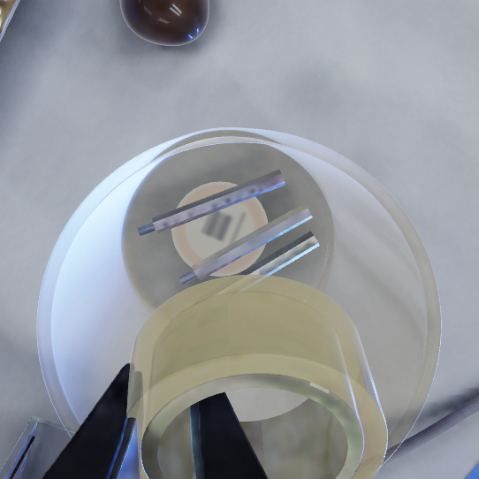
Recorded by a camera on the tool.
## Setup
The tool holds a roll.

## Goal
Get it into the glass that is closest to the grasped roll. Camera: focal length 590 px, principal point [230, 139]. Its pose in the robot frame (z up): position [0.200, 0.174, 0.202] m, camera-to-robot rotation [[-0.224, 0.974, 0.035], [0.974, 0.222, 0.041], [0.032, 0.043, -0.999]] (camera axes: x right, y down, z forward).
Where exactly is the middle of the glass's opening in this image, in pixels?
[241, 327]
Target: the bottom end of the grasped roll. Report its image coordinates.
[246, 365]
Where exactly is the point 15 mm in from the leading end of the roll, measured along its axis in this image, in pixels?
[252, 441]
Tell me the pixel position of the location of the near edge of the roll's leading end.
[231, 274]
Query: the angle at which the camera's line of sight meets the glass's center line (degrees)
20°
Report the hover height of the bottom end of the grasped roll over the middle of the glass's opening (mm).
11 mm
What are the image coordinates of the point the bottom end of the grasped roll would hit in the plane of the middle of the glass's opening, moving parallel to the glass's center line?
[243, 342]
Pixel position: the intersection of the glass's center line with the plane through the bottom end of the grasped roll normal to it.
[244, 349]
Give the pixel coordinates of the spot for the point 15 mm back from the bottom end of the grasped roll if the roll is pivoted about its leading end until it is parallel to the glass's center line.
[252, 407]
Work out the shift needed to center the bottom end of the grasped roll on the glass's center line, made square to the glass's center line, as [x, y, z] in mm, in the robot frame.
[-2.8, -1.1, 0.0]
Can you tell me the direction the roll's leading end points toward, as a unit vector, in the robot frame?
[-0.39, -0.09, -0.92]
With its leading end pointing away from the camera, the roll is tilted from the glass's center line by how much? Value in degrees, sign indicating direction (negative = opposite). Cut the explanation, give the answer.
-23
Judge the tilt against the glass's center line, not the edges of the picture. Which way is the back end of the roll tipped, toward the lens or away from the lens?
Away from the lens
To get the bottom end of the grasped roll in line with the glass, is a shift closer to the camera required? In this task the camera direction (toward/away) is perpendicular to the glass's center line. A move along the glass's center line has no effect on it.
yes
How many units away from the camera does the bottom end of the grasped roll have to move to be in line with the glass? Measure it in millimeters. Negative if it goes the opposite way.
-3
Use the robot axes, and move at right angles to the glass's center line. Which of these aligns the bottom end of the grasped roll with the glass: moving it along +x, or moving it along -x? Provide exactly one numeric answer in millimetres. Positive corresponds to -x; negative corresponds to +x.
3
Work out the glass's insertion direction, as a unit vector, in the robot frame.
[0.00, 0.00, -1.00]
